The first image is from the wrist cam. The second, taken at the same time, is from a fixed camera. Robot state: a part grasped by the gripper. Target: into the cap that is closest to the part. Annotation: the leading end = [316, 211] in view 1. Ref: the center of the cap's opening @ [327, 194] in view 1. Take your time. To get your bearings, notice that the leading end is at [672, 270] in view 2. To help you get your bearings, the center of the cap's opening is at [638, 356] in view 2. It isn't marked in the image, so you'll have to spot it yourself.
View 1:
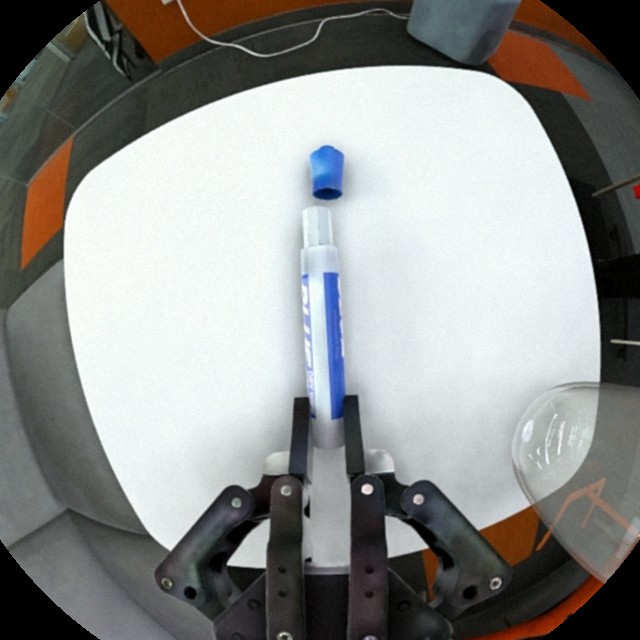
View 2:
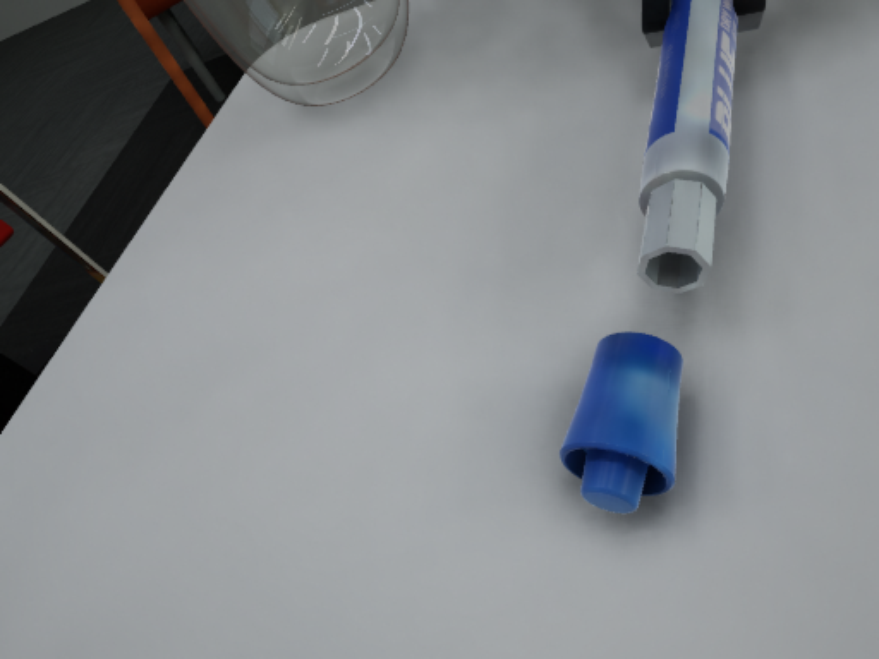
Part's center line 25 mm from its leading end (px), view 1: [319, 262]
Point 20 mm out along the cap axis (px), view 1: [327, 230]
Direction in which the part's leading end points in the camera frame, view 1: [-0.05, -1.00, -0.03]
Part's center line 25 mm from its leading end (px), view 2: [683, 181]
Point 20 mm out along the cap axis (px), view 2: [655, 277]
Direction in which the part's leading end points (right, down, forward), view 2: [-0.30, 0.79, -0.53]
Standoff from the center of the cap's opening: 13.4 mm
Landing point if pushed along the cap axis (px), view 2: [661, 328]
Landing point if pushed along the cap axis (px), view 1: [316, 186]
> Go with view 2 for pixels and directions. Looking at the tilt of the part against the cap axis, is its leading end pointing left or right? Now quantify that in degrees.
Right, 3.0°
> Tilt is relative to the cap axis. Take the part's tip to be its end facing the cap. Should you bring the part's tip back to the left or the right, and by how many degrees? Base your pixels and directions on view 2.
The left, 3.0°
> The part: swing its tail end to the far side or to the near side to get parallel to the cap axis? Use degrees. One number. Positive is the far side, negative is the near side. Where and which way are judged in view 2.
-1.0
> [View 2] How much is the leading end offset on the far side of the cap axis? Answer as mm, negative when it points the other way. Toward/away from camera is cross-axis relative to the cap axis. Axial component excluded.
-10.2
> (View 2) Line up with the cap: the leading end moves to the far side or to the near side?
Far side
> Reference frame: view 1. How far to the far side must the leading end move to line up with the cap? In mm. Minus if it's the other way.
9.2
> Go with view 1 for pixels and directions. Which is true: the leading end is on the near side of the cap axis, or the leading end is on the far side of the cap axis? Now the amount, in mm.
Near side, 9.2 mm
